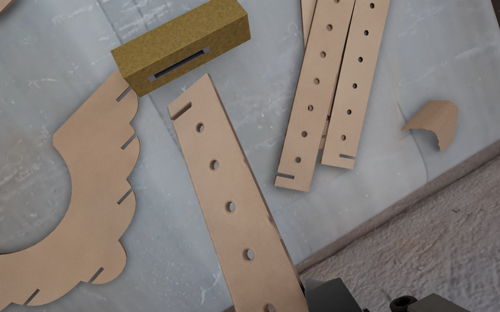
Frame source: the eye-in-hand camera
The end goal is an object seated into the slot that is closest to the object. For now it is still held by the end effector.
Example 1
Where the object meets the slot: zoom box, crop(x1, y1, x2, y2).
crop(50, 0, 330, 280)
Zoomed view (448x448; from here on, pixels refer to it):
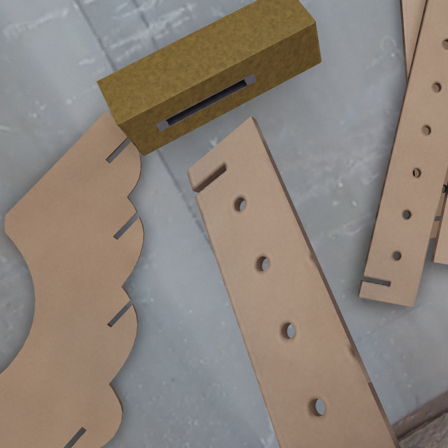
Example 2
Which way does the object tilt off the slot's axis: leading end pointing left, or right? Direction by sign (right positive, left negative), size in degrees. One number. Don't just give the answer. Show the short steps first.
Leading end at [220, 146]
50 mm back along its center line: [264, 260]
If it were straight, that would be at [281, 251]
The difference has a component of 19.6 px left
At about 3.04 px/mm, that's 19.6 / 3.04 = 6.4 mm
Its rear end leans asin(6.4 / 50) = 7° that way, so its leading end points right
Final answer: 7
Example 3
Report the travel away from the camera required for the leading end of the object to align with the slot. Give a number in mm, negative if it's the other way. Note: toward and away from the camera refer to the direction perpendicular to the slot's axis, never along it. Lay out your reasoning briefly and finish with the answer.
Leading end at [220, 146], slot at [207, 102]
Gap along the axis ≈ 22.5 mm
Pushed straight in, it lands at [196, 106]
Its miss has a component of 1.7 px closer to the camera
Scale that way ≈ 1.94 px/mm
Offset = 1.7 / 1.94 = 0.9 mm
Final answer: 0.9
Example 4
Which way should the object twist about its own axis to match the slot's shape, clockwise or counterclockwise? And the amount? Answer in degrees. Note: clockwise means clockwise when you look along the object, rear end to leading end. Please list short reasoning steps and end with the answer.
Across its leading end, its midline runs from [189, 172] to [253, 117]
Matched to the slot, that would run from [177, 163] to [262, 128]
So it's rolled about 26° counterclockwise
Final answer: Clockwise, 26°
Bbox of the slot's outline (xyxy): [165, 78, 247, 126]
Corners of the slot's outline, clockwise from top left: [165, 120], [244, 78], [247, 85], [169, 126]
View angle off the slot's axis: 45°
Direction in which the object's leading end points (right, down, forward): [-0.38, -0.84, 0.38]
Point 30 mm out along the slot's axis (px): [239, 155]
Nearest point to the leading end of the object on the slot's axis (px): [230, 141]
